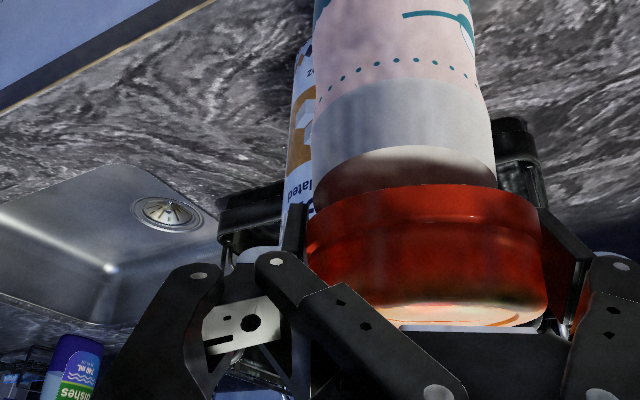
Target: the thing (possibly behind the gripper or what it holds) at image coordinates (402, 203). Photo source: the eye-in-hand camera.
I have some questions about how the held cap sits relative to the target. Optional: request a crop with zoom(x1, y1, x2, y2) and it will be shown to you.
zoom(200, 10, 570, 380)
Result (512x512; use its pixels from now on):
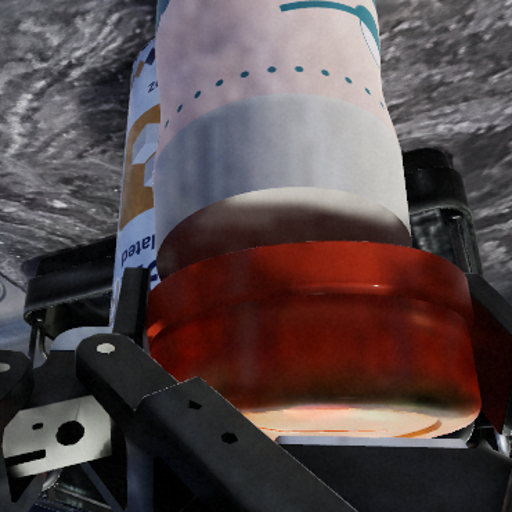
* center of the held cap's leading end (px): (299, 304)
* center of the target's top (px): (280, 267)
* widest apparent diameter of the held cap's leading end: 322 px
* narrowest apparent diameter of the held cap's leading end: 109 px
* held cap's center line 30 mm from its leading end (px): (310, 428)
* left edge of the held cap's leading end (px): (149, 315)
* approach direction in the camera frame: [0.03, -0.84, 0.54]
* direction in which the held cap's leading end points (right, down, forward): [0.00, -0.91, 0.41]
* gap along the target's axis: 8.4 mm
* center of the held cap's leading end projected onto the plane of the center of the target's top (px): (296, 275)
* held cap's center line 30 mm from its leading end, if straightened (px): (310, 423)

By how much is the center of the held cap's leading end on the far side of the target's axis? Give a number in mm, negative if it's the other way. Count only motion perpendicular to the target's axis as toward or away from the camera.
4.4

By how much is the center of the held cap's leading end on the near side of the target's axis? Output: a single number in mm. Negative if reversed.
-4.4

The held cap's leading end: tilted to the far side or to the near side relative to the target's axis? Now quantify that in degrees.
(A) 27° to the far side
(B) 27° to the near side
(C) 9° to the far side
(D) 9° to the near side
D

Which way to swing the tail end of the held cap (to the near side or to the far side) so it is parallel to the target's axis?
near side

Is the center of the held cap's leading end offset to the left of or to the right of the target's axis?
right

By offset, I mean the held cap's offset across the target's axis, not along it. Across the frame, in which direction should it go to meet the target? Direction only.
left
